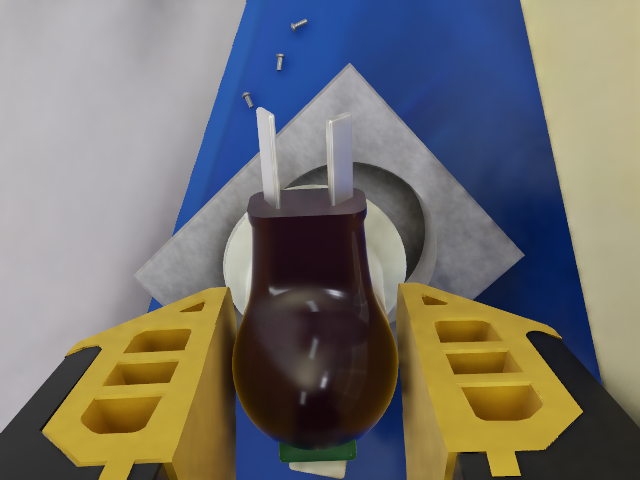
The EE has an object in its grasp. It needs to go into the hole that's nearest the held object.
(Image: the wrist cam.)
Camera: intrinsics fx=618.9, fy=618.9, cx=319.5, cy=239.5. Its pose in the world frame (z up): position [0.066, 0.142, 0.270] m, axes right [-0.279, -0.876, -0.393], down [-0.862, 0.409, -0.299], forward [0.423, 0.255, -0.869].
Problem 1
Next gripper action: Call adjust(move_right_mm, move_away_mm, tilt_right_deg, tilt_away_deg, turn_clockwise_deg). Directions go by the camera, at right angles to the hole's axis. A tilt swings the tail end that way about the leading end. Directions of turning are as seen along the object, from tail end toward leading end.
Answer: adjust(9.4, -2.5, 0, -13, 0)
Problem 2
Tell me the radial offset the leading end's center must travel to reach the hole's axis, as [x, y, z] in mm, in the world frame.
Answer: [-0.3, -9.5, -2.1]
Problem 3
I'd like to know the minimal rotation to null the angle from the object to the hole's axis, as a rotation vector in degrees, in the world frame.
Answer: [3, 11, 5]
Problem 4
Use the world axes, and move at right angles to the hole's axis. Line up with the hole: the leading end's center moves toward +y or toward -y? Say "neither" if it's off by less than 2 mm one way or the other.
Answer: -y
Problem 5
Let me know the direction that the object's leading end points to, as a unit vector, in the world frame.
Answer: [0.76, 0.05, -0.64]
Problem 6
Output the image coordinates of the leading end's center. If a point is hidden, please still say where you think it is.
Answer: [314, 268]
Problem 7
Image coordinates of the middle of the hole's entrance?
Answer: [348, 250]
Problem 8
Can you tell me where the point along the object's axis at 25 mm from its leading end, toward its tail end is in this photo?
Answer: [315, 319]
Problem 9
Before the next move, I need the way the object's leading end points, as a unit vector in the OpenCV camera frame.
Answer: [-0.01, -0.44, 0.90]
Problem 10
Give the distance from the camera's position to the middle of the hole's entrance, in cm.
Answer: 17.3 cm
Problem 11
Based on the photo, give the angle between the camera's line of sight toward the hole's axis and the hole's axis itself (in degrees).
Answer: 15°
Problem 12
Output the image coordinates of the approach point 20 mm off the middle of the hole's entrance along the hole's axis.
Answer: [351, 271]
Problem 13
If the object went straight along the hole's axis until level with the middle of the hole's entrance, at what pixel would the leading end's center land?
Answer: [315, 261]
